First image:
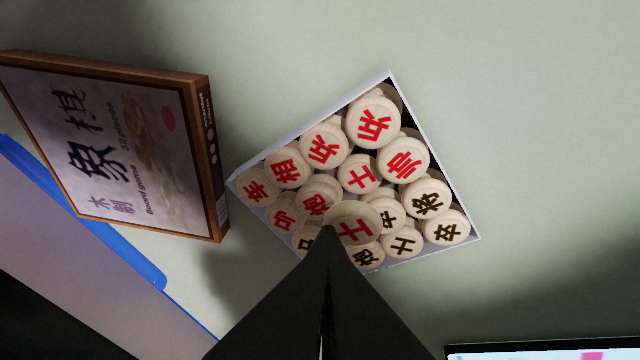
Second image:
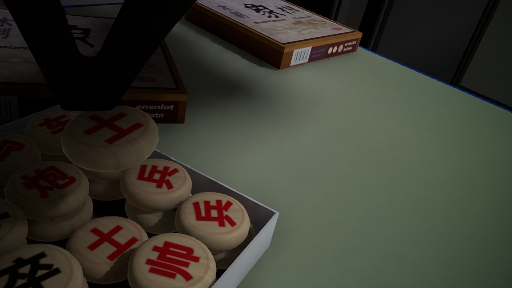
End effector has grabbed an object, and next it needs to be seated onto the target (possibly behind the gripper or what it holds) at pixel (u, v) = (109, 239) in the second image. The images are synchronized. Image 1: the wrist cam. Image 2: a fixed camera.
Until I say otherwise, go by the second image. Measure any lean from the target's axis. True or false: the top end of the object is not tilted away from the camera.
True

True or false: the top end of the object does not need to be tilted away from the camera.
False

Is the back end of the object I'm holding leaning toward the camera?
Yes.

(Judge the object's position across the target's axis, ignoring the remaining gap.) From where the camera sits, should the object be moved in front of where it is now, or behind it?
in front

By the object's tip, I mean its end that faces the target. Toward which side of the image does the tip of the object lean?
Right
